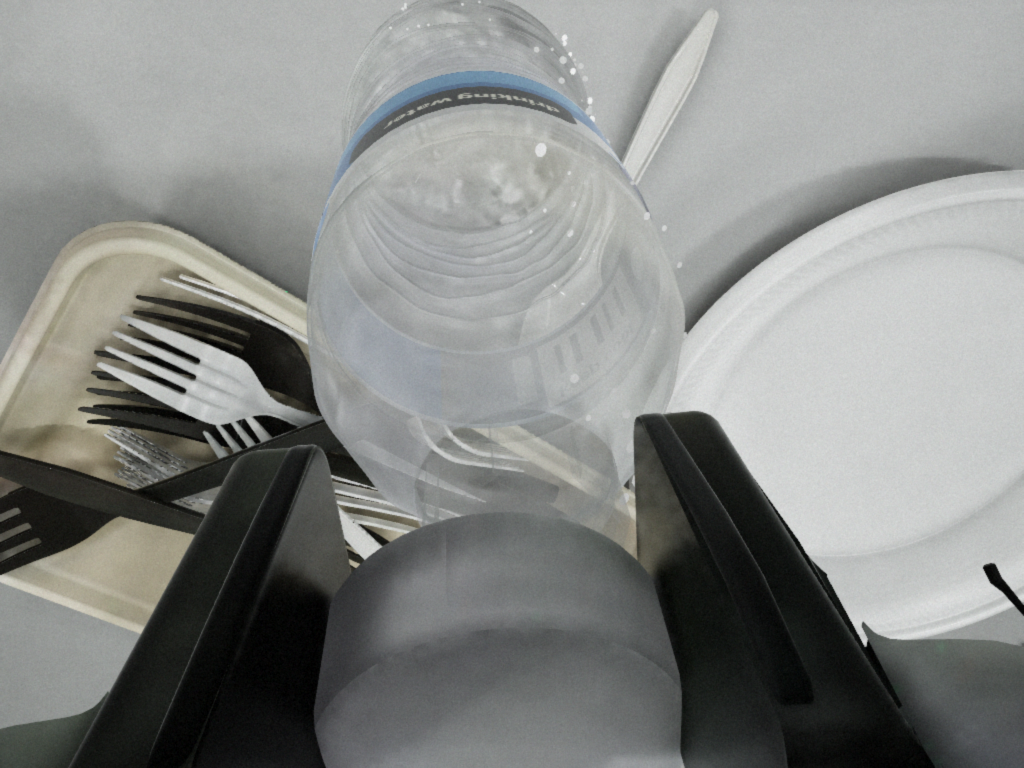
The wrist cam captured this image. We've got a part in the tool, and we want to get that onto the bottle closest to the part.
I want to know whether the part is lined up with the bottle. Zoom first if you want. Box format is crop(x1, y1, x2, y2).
crop(190, 188, 770, 768)
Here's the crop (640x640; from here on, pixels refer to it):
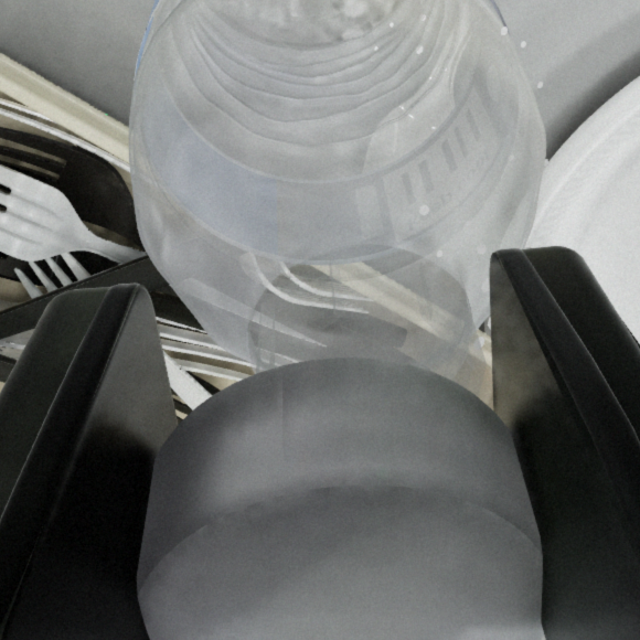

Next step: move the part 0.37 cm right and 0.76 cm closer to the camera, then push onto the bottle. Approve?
Not yet. That move goes the wrong way. Shift the part 0.37 cm right and 0.76 cm farther from the camera. Then push it straight on.
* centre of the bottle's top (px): (367, 395)
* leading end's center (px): (336, 490)
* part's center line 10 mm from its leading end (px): (345, 604)
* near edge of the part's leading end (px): (317, 351)
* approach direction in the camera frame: [-0.09, -0.54, 0.84]
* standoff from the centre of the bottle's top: 1.78 cm
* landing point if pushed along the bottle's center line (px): (324, 343)
